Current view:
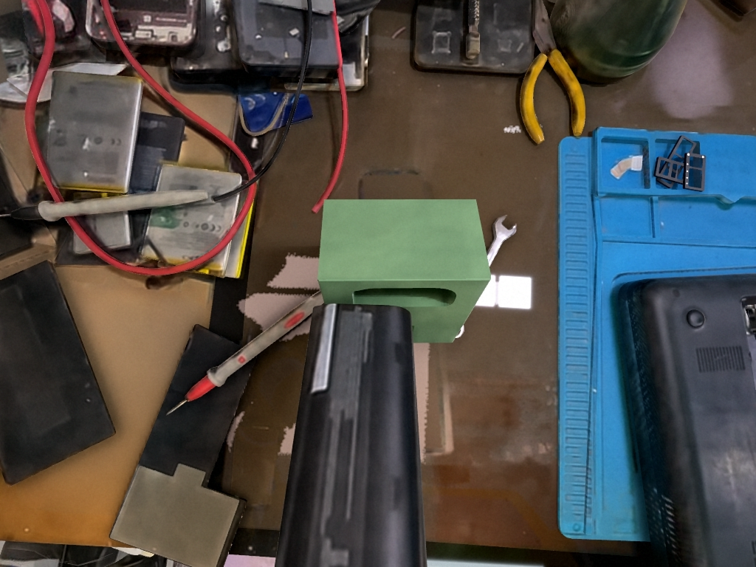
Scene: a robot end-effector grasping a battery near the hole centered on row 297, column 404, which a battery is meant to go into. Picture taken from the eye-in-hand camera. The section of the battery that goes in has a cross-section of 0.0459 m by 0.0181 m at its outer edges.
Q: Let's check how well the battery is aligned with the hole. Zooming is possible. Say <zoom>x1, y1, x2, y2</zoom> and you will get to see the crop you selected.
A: <zoom>230, 167, 630, 567</zoom>
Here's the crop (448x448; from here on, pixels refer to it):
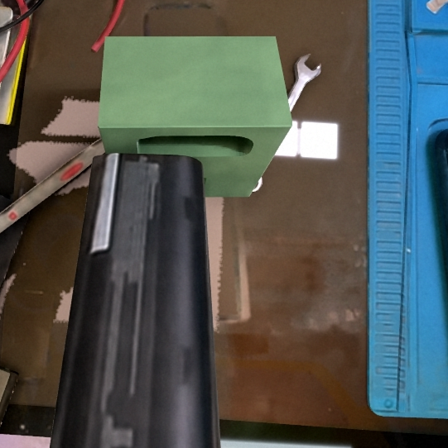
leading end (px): (148, 164)
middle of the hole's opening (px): (195, 146)
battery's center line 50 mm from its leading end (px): (143, 287)
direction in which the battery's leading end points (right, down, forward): [0.01, -0.79, 0.62]
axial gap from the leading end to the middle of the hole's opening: 3.5 mm
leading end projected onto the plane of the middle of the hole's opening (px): (148, 157)
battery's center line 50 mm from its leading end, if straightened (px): (147, 292)

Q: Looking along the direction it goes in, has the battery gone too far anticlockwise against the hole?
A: No

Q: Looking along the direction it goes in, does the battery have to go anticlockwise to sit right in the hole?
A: Yes

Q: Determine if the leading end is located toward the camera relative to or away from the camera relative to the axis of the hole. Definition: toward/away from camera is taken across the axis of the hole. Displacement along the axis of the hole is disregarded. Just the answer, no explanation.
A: away

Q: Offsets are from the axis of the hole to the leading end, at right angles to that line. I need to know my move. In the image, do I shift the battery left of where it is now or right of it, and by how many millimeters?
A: Right of it, 19.3 mm

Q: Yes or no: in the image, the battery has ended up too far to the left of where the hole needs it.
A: Yes

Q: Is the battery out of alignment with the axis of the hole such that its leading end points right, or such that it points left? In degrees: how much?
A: right, 1°

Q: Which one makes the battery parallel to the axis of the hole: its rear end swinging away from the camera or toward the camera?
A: away
